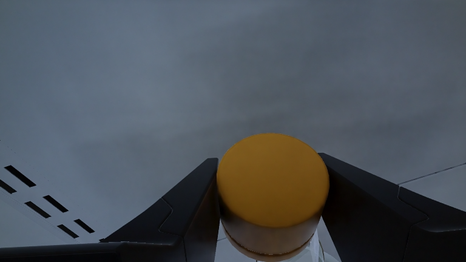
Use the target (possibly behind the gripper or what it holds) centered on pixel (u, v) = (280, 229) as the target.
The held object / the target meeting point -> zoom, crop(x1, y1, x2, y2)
crop(190, 102, 350, 262)
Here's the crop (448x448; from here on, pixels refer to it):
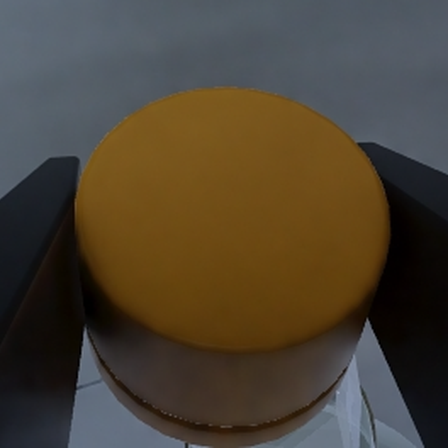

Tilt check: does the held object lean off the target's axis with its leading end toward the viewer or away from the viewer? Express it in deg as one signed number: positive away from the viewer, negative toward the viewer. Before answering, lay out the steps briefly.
Leading end at [218, 313]
20 mm back along its center line: [227, 229]
If it were straight, that would be at [184, 223]
The difference has a component of 16.4 px toward the viewer
At about 7.43 px/mm, that's 16.4 / 7.43 = 2.2 mm
Its tail end leans asin(2.2 / 20) = 6° that way, so its leading end points away from the viewer
Answer: 6

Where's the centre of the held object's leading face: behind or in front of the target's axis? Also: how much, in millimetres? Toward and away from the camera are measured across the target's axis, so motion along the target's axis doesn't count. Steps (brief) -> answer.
Leading end at [218, 313], target at [254, 358]
Gap along the axis ≈ 17.3 mm
Pushed straight on, it lands at [241, 374]
Its miss has a component of 11.1 px toward the viewer
Scale that way ≈ 6.68 px/mm
Offset = 11.1 / 6.68 = 1.7 mm
Answer: In front, 1.7 mm
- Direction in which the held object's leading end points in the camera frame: [0.04, 0.67, 0.74]
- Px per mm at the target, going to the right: 7.0
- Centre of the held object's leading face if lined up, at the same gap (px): [233, 296]
